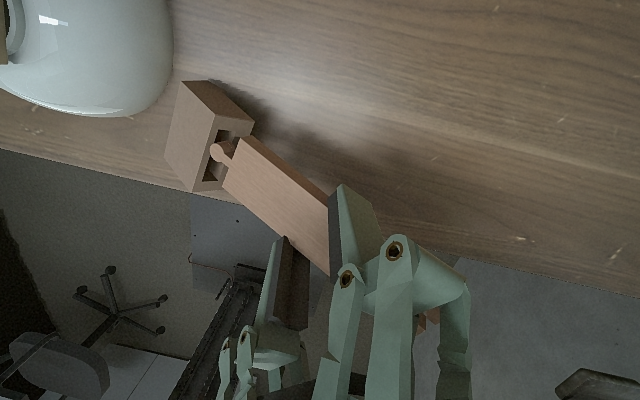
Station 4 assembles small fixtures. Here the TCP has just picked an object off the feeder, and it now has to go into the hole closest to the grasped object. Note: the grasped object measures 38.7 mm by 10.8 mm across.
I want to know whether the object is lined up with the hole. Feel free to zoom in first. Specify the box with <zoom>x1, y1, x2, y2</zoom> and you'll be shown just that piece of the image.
<zoom>130, 50, 380, 300</zoom>
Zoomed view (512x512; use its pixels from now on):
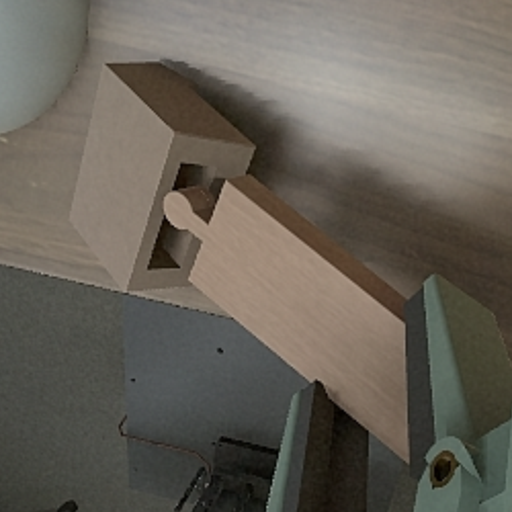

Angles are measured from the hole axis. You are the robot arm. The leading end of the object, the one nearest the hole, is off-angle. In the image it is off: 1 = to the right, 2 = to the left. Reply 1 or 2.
2

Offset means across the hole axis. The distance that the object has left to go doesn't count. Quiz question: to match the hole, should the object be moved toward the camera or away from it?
Away from it

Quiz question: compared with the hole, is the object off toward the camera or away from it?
Toward it

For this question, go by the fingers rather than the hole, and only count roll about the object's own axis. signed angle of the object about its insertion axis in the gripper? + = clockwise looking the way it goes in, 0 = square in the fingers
-2.3°

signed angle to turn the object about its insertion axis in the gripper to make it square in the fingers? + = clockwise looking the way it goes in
+2.3°

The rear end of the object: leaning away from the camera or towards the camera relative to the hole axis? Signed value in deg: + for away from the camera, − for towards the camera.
15.7

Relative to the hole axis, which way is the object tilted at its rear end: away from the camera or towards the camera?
away

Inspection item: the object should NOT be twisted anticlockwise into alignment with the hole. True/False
True

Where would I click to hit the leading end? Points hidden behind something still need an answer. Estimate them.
x=177, y=196

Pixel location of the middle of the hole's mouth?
x=180, y=219

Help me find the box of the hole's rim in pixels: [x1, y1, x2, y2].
[146, 162, 217, 269]

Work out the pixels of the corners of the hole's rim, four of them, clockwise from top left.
x=180, y=162, x=217, y=167, x=181, y=267, x=146, y=269

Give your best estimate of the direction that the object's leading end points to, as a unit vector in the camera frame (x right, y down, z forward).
[-0.78, -0.62, 0.10]

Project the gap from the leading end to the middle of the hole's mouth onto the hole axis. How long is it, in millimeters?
2.7 mm

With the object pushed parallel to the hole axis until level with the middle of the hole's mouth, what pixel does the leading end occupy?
x=172, y=191
